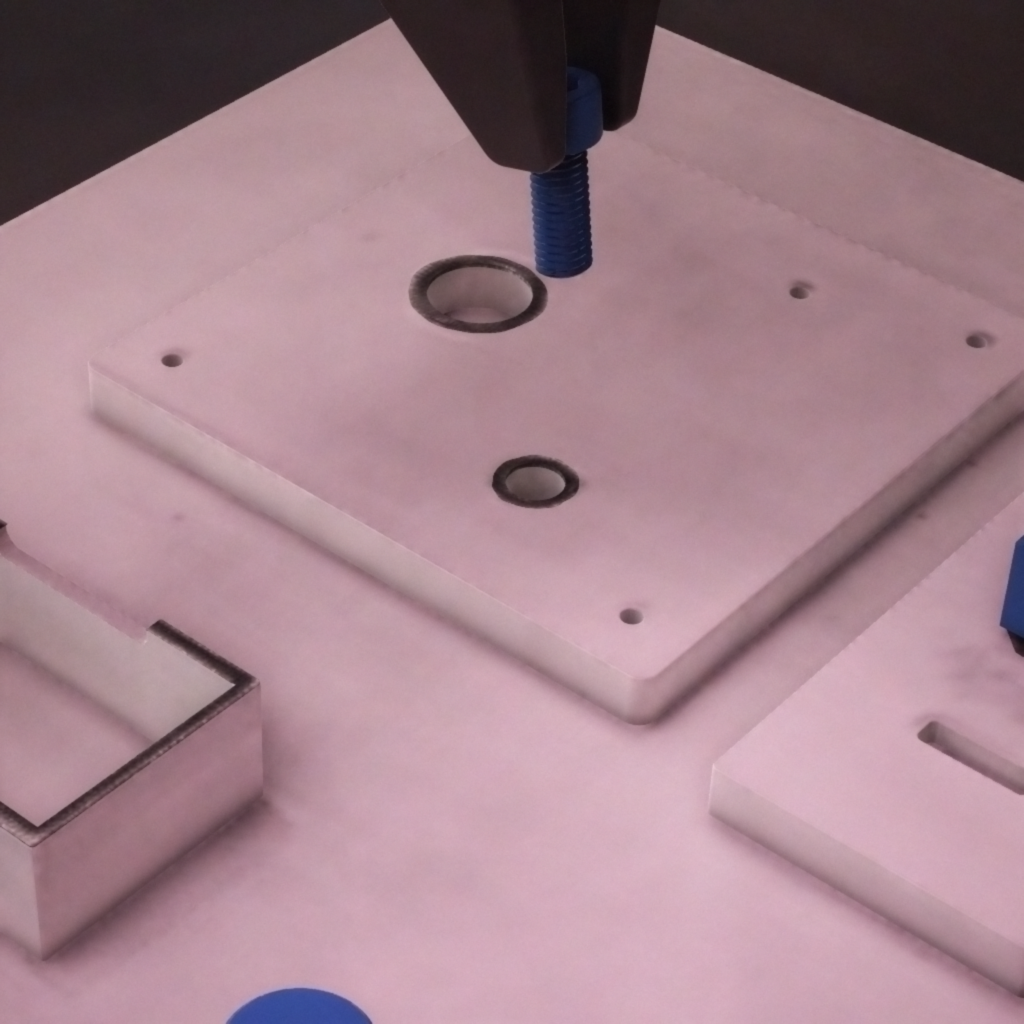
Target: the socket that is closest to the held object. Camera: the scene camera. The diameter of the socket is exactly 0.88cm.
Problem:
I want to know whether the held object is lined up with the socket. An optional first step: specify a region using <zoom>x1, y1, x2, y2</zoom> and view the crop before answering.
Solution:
<zoom>190, 80, 750, 640</zoom>
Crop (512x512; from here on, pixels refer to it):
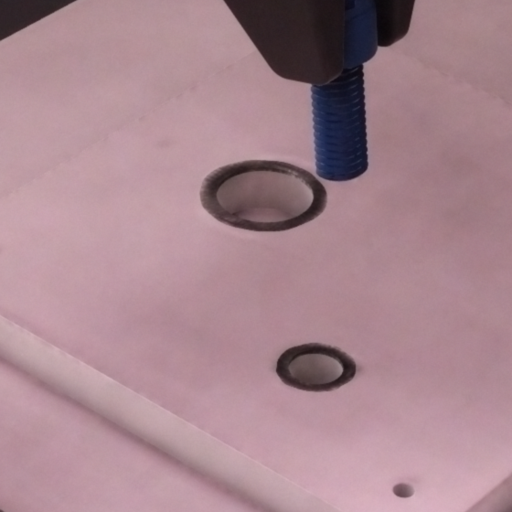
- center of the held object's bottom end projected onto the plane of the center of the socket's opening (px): (331,344)

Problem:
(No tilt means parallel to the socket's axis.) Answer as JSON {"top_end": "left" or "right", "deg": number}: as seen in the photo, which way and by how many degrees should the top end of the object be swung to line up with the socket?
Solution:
{"top_end": "right", "deg": 6}

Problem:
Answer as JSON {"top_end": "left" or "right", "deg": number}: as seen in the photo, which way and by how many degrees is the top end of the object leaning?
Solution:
{"top_end": "left", "deg": 6}
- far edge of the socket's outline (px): (316,350)
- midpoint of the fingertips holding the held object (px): (341,55)

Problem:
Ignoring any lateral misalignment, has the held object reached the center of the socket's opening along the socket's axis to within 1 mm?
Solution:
no
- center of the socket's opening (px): (315,367)
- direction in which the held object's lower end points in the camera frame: [0.06, 0.84, 0.55]

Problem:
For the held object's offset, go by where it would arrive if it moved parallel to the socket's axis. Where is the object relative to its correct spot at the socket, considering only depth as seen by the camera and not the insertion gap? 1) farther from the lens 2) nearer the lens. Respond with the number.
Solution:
1

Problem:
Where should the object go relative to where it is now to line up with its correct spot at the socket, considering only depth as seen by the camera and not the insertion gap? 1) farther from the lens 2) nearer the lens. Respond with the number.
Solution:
2
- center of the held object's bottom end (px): (342,170)

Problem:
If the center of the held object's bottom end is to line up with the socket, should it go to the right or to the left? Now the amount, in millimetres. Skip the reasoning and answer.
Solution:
left, 2.4 mm
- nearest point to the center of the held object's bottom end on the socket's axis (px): (325,191)

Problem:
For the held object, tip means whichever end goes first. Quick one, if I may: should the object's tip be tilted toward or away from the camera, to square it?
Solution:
Away

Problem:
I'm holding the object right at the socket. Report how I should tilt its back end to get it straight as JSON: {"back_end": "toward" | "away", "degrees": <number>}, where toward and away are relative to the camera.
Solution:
{"back_end": "toward", "degrees": 5}
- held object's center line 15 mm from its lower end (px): (337,82)
